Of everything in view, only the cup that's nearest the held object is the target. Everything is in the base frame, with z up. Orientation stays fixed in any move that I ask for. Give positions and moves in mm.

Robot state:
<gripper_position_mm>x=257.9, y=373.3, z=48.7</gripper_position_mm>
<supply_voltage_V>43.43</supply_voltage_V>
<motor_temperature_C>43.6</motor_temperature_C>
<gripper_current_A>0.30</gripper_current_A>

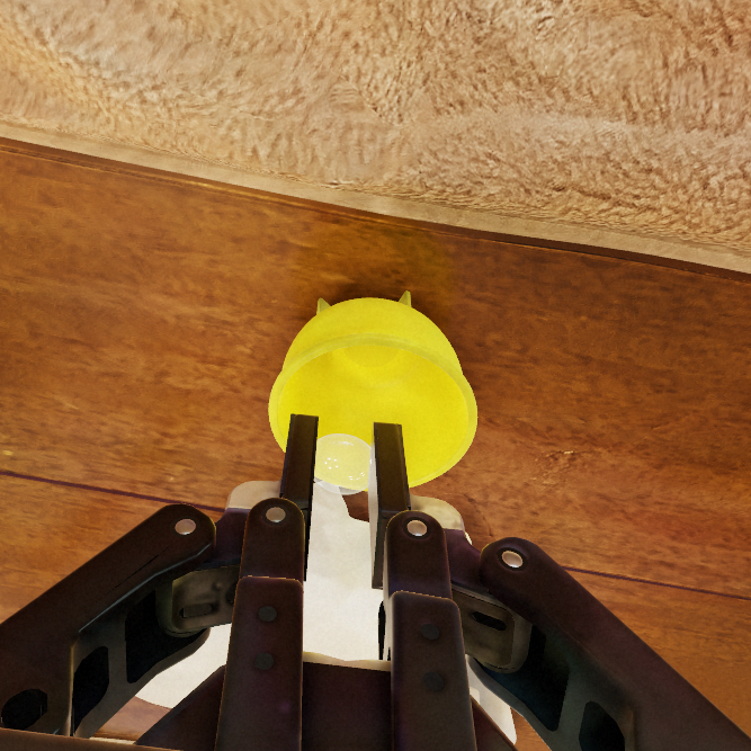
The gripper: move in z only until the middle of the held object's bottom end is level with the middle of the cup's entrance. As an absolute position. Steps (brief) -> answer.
Now at x=257.9, y=373.3, z=48.7
Move by x=0.0, y=0.0, z=-13.6
x: 257.9 + 0.0 = 257.9
y: 373.3 + 0.0 = 373.3
z: 48.7 - 13.6 = 35.1
Final answer: x=257.9, y=373.3, z=35.1
